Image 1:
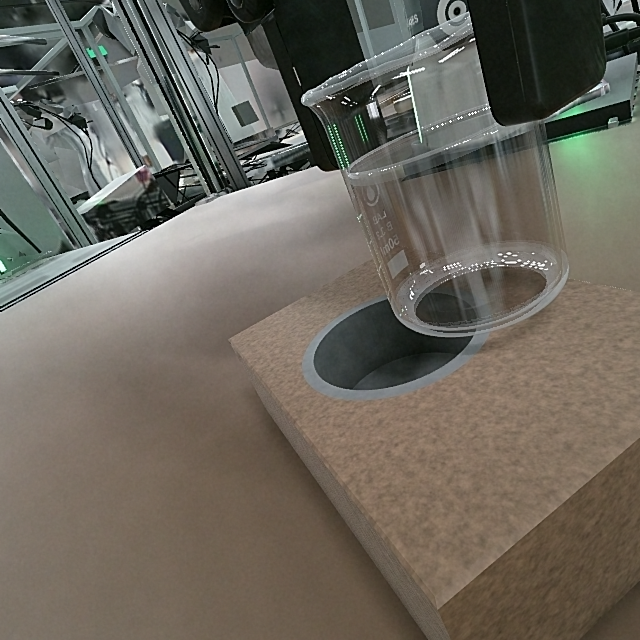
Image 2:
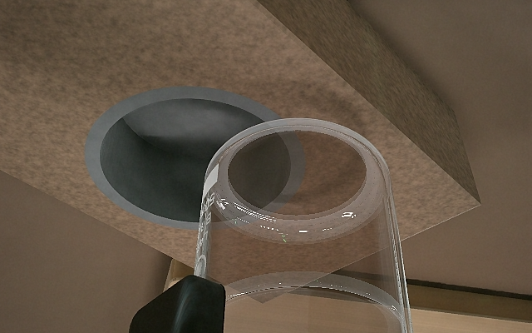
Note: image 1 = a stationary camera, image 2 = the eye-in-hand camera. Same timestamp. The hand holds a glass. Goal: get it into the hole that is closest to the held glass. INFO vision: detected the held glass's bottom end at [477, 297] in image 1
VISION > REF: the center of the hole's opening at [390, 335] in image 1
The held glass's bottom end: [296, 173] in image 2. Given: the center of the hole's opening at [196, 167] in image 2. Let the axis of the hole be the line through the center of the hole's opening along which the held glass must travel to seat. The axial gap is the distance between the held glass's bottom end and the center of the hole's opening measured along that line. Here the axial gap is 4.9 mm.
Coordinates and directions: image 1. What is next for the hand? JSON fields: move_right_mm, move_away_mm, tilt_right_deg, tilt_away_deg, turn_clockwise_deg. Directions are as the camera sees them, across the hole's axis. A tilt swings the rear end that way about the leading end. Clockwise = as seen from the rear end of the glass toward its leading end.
{"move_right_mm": -24.9, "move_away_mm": 1.6, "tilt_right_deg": 2, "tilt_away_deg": -1, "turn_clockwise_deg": 0}
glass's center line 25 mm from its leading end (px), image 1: [452, 207]
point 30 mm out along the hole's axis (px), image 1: [356, 238]
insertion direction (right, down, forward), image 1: [0.36, 0.83, 0.42]
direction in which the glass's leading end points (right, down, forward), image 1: [0.38, 0.83, 0.40]
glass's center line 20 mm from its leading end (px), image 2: [297, 243]
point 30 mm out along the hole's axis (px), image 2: [187, 273]
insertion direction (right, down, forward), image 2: [-0.01, -0.76, 0.65]
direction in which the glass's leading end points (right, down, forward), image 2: [0.02, -0.75, 0.66]
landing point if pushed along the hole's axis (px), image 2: [296, 158]
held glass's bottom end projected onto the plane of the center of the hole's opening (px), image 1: [481, 313]
